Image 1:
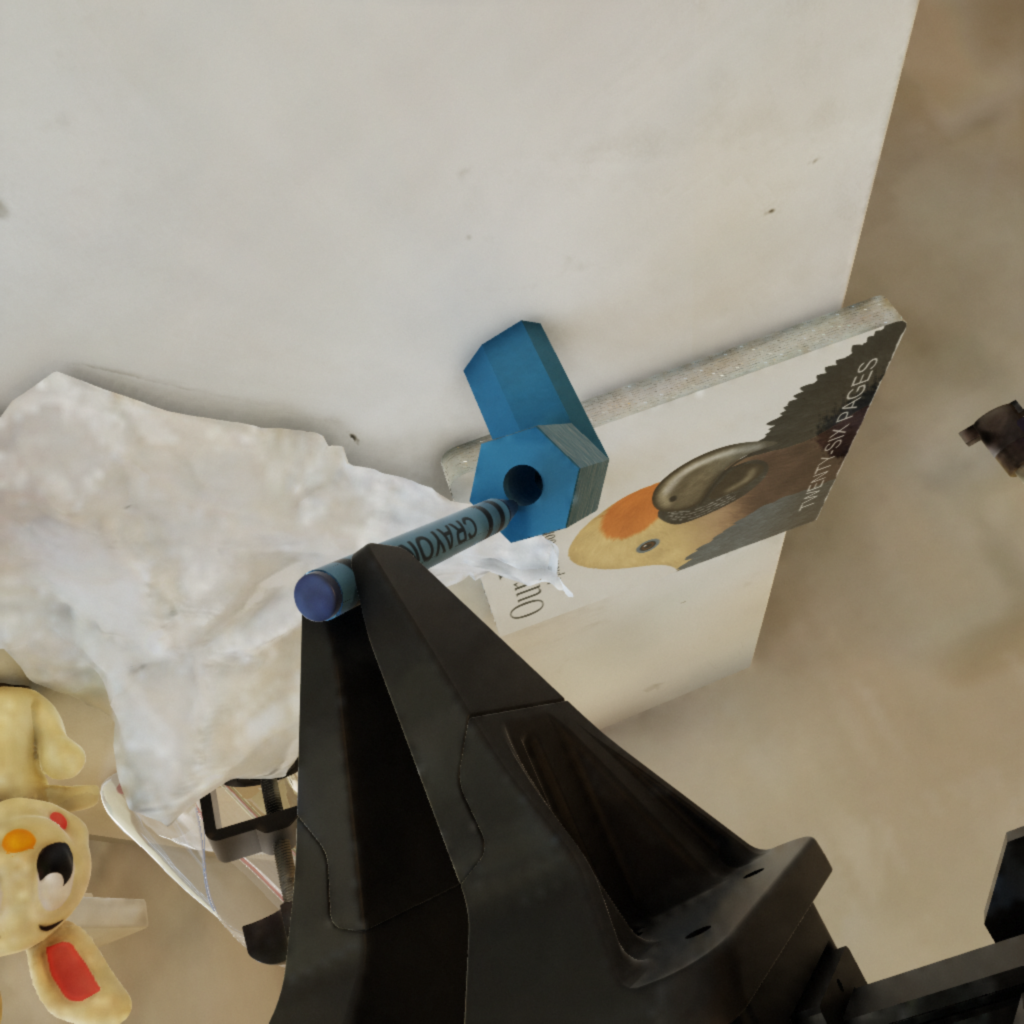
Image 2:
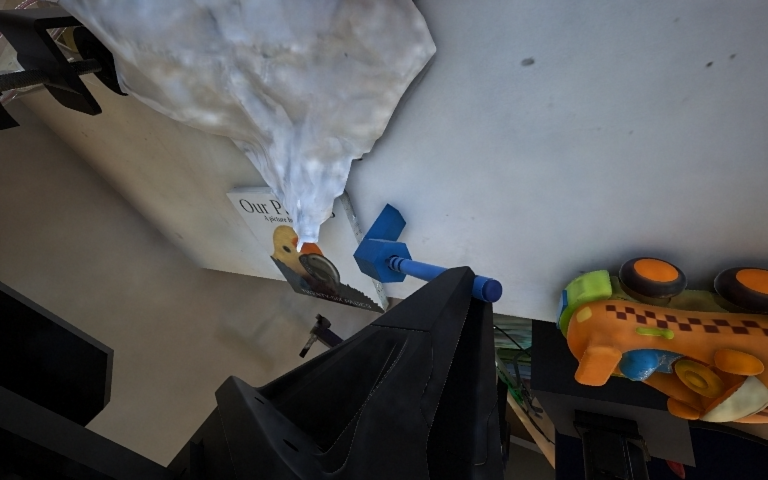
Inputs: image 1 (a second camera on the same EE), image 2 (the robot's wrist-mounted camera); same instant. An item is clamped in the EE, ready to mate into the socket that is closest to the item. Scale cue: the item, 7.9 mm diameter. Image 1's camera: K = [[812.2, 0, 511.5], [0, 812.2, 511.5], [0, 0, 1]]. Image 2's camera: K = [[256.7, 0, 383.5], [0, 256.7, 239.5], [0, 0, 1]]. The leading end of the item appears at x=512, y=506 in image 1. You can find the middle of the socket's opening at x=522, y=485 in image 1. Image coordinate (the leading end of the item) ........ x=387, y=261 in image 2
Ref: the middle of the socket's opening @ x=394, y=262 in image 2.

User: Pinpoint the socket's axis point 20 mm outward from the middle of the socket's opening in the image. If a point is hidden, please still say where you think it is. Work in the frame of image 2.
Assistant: x=411, y=268

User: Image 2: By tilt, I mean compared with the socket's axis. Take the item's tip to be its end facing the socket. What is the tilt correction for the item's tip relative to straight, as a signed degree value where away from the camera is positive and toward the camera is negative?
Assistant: -3°

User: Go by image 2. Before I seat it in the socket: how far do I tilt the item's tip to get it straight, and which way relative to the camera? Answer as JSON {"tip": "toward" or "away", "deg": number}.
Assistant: {"tip": "toward", "deg": 3}

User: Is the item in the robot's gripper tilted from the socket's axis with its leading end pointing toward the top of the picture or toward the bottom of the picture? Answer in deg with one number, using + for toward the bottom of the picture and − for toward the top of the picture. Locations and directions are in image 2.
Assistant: 1

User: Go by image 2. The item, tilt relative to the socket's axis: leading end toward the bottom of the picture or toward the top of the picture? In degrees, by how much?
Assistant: 1 deg down

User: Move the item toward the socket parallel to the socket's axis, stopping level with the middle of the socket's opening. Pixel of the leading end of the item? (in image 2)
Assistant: x=386, y=260

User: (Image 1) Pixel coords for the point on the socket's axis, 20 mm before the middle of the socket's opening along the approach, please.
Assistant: x=496, y=493

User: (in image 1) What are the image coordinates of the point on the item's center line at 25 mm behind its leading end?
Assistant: x=472, y=525

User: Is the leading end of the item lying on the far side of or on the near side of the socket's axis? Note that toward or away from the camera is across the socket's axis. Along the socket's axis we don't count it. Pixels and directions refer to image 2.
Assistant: near side

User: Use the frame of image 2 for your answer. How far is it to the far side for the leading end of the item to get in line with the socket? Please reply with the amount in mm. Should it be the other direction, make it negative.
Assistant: 6

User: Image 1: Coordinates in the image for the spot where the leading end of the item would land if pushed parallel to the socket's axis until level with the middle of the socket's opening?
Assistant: x=513, y=506

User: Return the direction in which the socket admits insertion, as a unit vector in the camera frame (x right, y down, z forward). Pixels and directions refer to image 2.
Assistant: [-0.44, -0.07, 0.89]

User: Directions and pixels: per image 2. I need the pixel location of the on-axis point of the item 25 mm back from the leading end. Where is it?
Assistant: x=405, y=266

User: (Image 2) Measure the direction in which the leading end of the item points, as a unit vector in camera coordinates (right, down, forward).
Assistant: [-0.39, -0.04, 0.92]
